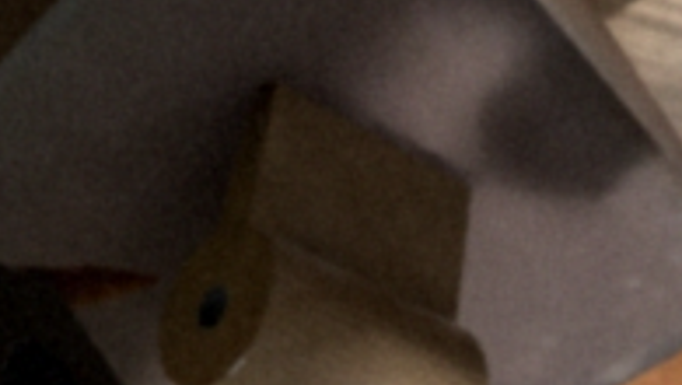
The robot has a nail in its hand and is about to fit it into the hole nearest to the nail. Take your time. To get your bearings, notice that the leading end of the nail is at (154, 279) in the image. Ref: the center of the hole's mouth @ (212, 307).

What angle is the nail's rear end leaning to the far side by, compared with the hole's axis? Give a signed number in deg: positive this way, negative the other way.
-25

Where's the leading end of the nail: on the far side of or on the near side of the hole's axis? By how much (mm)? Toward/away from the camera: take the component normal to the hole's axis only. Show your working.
Leading end at (154, 279), hole at (212, 307)
Gap along the axis ≈ 12.2 mm
Pushed straight in, it lands at (222, 309)
Its miss has a component of 9.2 px to the near side
Scale that way ≈ 3.83 px/mm
Offset = 9.2 / 3.83 = 2.4 mm
So: 2.4 mm to the near side

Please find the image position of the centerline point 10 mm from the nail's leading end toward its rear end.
(108, 283)

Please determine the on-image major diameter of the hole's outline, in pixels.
46

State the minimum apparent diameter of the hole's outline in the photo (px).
25

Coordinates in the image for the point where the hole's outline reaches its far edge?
(201, 302)

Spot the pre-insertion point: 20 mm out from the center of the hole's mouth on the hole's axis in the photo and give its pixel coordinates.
(100, 258)

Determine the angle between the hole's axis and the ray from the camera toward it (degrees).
57

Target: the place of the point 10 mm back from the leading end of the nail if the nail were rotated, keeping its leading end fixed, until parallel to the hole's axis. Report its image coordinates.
(96, 254)

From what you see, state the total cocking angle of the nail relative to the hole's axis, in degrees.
30
